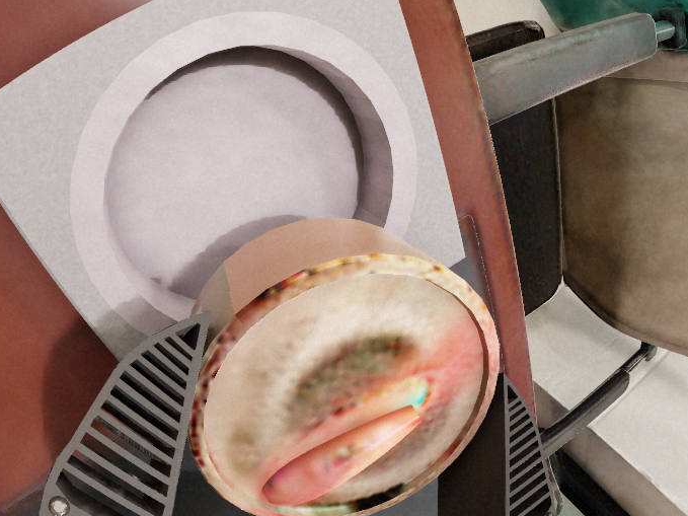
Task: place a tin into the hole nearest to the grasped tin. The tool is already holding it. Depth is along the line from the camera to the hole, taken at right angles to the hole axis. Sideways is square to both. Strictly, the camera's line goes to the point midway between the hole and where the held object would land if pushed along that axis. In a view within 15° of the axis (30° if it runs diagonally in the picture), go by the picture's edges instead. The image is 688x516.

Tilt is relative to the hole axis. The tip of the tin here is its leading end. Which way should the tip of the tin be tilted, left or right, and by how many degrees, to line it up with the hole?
Left, 3 degrees

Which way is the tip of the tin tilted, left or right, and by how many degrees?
Right, 3 degrees

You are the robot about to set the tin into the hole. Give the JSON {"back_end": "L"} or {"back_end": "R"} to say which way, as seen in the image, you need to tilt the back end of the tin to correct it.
{"back_end": "R"}

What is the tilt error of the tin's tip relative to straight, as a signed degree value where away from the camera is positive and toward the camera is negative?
+8°

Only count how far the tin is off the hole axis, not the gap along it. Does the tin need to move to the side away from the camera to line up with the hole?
No
